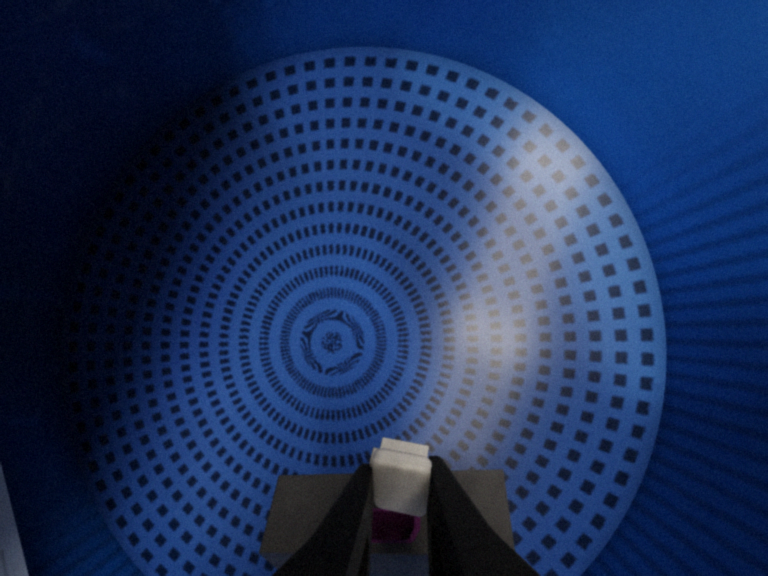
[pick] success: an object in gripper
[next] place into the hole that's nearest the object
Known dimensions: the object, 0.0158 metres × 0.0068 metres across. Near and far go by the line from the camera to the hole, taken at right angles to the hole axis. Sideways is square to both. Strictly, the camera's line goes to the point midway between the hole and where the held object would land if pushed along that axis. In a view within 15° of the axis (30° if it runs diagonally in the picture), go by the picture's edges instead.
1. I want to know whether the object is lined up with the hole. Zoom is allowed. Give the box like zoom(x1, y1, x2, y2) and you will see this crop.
zoom(320, 396, 500, 576)
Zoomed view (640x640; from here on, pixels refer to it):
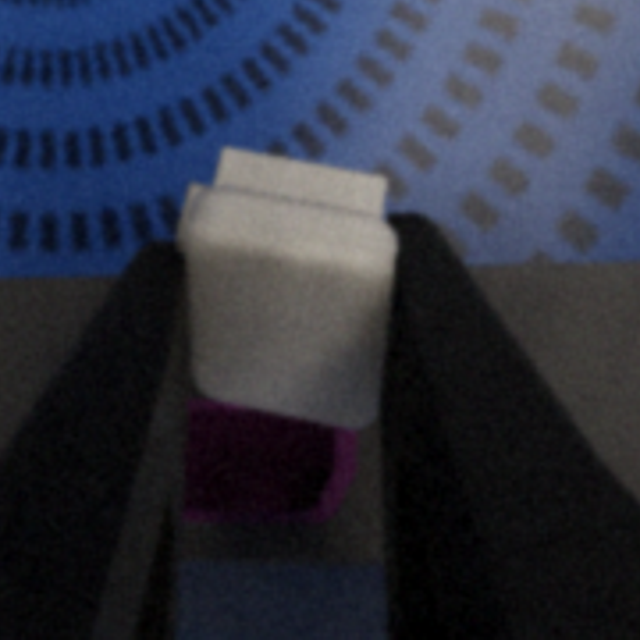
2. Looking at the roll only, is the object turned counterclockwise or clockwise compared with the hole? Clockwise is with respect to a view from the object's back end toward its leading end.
Clockwise
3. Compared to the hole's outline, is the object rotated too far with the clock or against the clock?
with
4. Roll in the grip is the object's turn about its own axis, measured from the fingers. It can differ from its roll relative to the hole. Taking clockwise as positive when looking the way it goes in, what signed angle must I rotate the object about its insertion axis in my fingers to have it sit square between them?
-10°
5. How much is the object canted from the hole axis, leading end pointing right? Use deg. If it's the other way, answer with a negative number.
-11
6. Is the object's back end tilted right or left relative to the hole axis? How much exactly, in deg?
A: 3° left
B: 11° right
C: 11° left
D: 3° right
B
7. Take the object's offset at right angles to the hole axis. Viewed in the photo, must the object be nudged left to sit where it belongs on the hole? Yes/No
Yes
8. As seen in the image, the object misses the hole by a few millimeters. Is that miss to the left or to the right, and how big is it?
To the right, 6.5 mm
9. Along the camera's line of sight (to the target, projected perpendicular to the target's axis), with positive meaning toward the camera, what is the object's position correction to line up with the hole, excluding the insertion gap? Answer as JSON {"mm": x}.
{"mm": -6.5}
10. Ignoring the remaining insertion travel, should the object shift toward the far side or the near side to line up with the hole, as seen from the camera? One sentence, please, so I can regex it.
It should shift toward the far side.
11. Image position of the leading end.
(289, 373)
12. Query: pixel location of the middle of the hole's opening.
(237, 458)
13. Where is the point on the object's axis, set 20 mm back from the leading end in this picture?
(294, 233)
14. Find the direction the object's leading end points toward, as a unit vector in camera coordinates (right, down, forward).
[0.01, 0.78, 0.63]
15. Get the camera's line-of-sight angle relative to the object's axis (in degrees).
24°
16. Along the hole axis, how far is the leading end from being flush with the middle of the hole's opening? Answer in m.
0.0233 m
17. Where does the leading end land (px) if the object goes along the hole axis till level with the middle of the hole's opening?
(338, 490)
